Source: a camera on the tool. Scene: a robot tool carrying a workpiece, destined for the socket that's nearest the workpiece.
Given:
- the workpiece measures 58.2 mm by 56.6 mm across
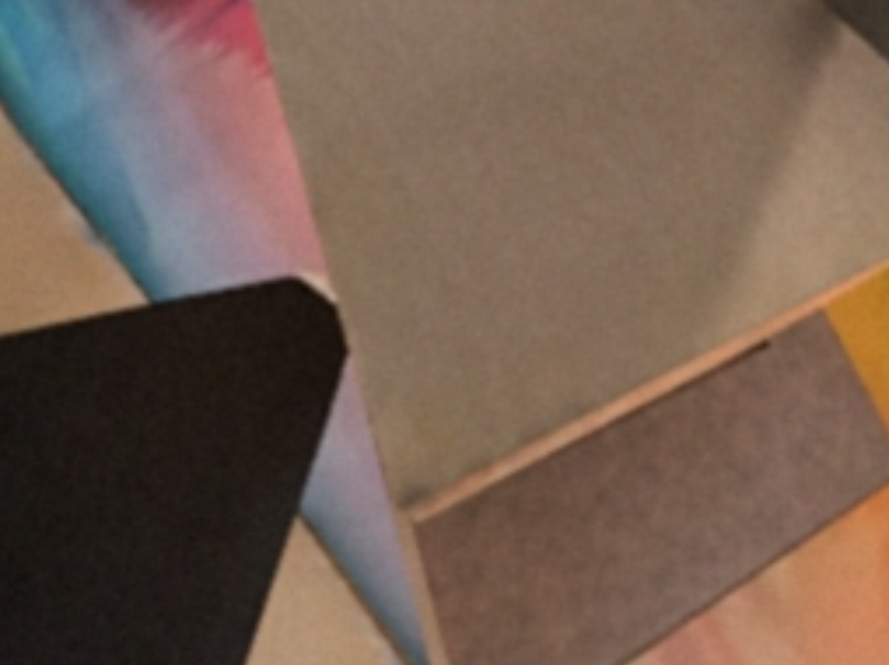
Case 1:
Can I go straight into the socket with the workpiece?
No. Tilt the workpiece's tail end 7° right and 4° toward the bottom of the picture, pivoting on its leading end. Shift the workpiece 12.5 mm right and 3.8 mm toward the top of the picture. Then push it straight in.
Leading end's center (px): [528, 254]
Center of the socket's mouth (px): [580, 253]
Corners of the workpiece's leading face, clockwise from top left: [311, 167], [603, 77], [755, 344], [414, 523]
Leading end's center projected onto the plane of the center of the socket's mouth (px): [515, 269]
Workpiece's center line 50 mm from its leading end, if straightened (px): [639, 129]
